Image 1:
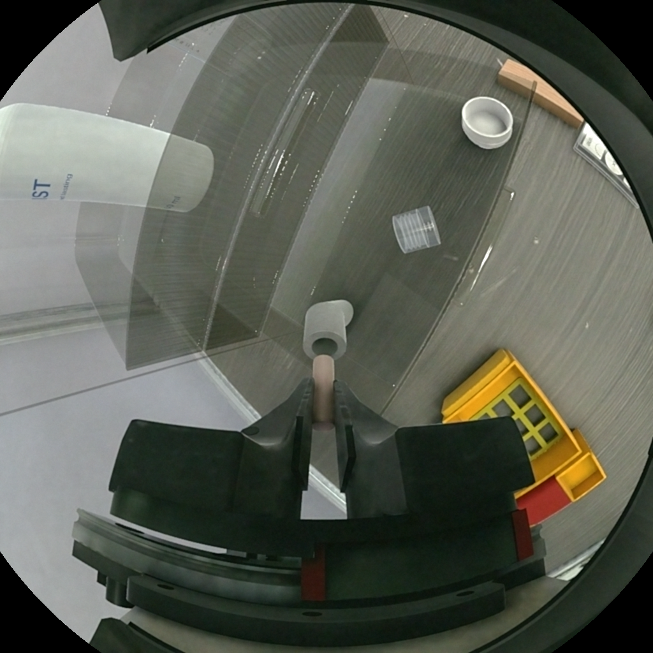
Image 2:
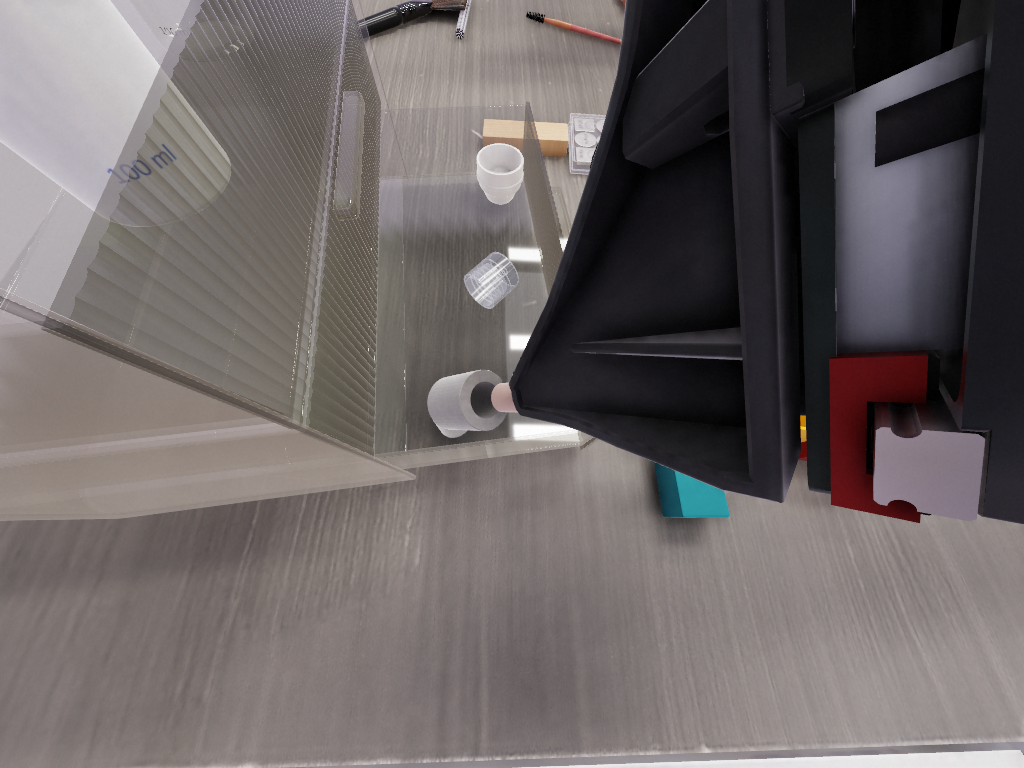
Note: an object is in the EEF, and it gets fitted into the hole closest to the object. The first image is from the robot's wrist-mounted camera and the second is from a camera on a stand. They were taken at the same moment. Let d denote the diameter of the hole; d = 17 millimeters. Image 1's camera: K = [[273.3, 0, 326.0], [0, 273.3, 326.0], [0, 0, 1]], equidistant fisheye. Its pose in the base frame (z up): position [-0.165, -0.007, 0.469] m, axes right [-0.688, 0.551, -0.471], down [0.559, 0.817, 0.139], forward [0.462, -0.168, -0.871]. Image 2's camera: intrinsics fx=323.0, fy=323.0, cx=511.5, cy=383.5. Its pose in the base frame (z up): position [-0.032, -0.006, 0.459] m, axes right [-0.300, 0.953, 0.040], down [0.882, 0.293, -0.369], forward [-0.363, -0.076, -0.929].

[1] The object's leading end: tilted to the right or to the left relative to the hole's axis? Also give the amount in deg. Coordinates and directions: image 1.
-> 0°

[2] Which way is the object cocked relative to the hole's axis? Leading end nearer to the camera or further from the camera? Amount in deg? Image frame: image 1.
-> 2° nearer

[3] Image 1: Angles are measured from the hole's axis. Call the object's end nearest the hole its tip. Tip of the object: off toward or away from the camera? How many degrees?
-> Toward, 2°
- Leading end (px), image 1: [323, 361]
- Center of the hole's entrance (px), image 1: [324, 347]
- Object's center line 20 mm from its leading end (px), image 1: [323, 388]
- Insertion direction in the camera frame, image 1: [0.00, -0.64, 0.77]
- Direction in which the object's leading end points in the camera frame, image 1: [0.00, -0.67, 0.74]
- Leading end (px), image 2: [502, 397]
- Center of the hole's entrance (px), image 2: [486, 399]
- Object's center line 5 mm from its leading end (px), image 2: [510, 397]
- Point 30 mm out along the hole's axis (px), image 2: [531, 395]
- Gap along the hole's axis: 13 mm
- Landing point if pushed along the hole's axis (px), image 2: [484, 399]
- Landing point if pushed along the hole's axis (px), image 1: [323, 346]
